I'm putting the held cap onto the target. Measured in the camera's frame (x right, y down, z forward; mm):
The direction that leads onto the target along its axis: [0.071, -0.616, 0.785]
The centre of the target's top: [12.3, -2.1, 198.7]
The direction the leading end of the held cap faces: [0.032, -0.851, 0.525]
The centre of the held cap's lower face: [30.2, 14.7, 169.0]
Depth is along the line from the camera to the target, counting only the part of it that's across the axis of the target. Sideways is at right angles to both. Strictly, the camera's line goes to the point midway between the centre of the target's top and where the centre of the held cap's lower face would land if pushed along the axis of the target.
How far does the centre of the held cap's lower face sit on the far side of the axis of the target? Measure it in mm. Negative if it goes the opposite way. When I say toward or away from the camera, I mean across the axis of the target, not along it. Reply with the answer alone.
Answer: -3.2

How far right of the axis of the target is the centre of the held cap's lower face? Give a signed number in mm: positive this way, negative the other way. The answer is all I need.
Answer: +20.6

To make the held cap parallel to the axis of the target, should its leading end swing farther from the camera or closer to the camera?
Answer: Farther
